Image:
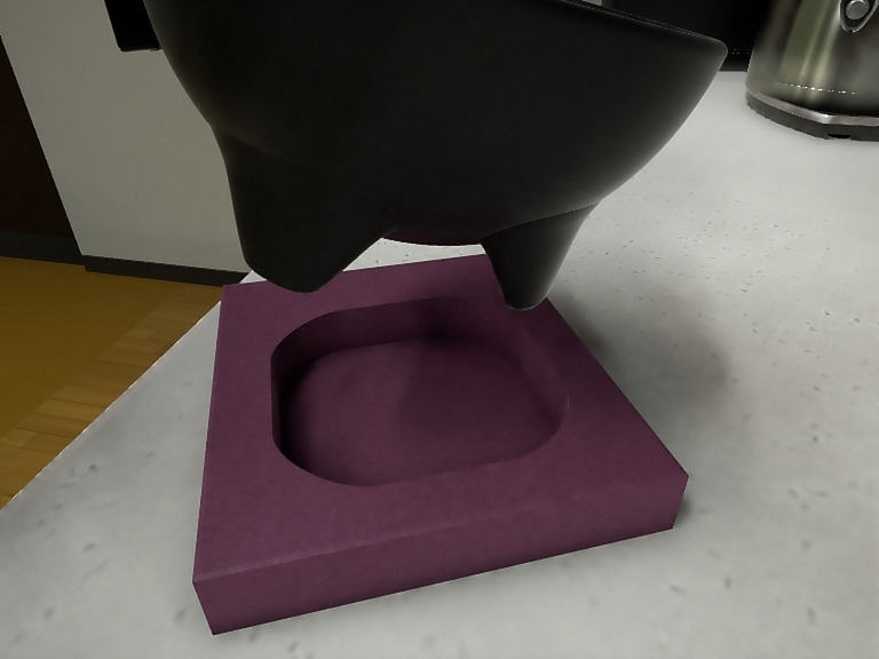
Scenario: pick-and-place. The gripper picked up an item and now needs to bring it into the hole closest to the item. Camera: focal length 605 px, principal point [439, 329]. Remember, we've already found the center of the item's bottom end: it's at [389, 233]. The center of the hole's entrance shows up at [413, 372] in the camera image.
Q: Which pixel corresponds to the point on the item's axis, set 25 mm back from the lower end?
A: [408, 140]

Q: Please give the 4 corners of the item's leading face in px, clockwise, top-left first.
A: [246, 165], [476, 198], [566, 317], [241, 292]

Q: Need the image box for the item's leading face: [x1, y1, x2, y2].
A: [241, 165, 566, 317]

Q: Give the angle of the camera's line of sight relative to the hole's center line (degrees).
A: 53°

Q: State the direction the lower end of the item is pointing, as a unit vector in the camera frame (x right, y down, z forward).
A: [-0.23, 0.83, 0.51]

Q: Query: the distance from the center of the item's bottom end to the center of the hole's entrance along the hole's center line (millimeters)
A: 44.2 mm

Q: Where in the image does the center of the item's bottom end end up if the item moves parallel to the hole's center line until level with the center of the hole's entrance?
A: [397, 366]

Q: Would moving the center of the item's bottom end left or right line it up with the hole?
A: Right

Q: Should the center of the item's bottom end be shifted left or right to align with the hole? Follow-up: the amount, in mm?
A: Right, 4.6 mm

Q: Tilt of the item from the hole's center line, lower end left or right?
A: Left

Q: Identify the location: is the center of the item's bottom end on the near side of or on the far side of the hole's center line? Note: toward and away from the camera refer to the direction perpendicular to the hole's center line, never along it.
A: Far side

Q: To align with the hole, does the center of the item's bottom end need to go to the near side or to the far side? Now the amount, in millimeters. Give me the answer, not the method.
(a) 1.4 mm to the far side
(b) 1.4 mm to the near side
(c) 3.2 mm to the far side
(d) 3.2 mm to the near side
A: d

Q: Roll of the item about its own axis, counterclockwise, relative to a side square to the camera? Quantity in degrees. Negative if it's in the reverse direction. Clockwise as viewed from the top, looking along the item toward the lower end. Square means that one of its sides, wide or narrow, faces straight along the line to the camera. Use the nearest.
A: 15

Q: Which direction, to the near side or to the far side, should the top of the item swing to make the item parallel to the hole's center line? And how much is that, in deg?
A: 0°

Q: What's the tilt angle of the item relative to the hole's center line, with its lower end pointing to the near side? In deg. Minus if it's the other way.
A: 0

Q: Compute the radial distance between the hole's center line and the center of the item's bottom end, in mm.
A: 5.6 mm
